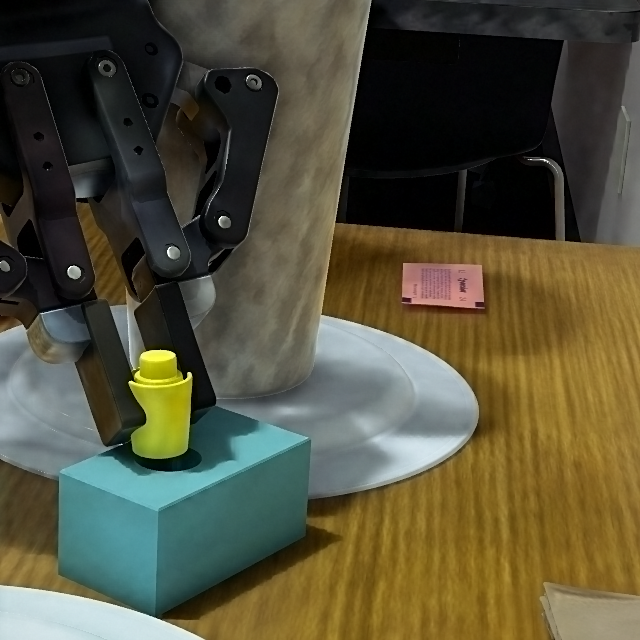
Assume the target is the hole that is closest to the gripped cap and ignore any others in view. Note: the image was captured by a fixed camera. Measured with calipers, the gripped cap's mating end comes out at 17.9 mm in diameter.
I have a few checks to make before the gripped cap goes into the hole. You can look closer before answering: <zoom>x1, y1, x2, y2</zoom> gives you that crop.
<zoom>60, 350, 240, 530</zoom>
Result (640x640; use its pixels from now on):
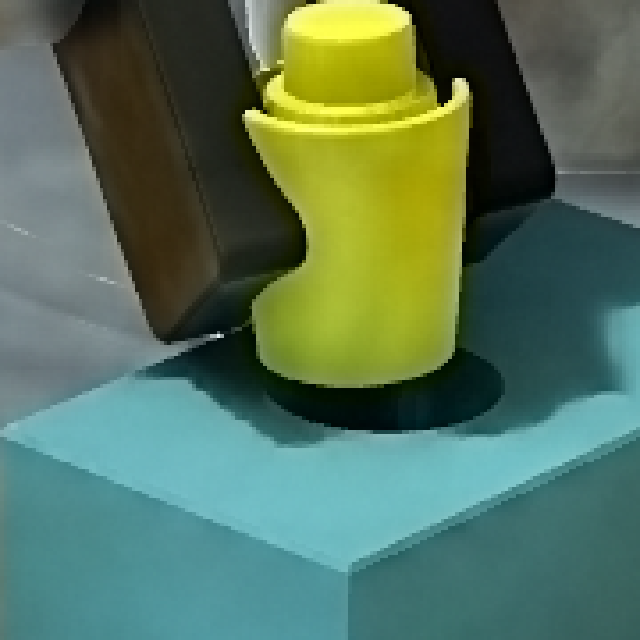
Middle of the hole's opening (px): (383, 383)
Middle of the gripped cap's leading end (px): (356, 351)
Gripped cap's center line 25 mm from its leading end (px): (348, 45)
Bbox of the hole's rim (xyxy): [263, 335, 503, 432]
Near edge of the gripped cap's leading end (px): (354, 388)
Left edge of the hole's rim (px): (262, 380)
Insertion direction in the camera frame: [-0.06, 0.94, 0.32]
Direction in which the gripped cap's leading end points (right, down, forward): [0.00, 0.95, 0.30]
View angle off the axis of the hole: 66°
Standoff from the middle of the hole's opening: 2.8 mm
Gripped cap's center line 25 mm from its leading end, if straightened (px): (365, 49)
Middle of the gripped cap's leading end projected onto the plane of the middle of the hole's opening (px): (355, 384)
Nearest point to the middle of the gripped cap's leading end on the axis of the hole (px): (385, 349)
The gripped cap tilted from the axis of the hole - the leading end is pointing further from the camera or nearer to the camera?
Nearer
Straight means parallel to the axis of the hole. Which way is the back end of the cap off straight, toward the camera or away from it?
Away from the camera, by 2°.
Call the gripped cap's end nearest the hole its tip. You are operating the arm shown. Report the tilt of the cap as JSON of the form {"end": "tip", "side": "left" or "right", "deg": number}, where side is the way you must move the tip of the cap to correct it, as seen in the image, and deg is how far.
{"end": "tip", "side": "left", "deg": 3}
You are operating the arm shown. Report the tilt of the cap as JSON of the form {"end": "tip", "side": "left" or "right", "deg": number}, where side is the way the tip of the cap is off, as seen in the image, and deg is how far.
{"end": "tip", "side": "right", "deg": 3}
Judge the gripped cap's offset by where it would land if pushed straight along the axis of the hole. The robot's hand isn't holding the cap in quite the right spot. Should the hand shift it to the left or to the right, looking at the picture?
It should shift it to the right.
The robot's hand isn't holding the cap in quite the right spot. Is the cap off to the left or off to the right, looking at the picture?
It's off to the left.
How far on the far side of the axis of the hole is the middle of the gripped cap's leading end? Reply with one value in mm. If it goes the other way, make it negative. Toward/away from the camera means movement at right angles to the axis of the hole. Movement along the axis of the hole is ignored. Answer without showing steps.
-0.4
